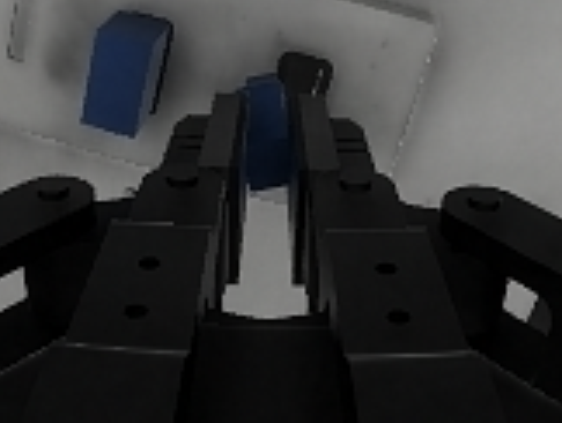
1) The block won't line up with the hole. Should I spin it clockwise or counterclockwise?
Spin it 27.0° clockwise.
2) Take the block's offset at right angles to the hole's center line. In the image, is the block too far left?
Yes
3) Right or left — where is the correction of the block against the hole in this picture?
Right
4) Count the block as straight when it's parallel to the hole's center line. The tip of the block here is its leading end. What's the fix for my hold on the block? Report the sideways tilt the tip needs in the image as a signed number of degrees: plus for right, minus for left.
4.5°
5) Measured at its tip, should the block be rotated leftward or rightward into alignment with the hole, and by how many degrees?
Rightward, 4.5°
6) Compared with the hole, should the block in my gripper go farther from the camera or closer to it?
It should go closer to the camera.
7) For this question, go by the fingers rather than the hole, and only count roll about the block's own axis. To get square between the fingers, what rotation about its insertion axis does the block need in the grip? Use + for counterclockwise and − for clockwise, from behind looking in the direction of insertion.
-14.3°
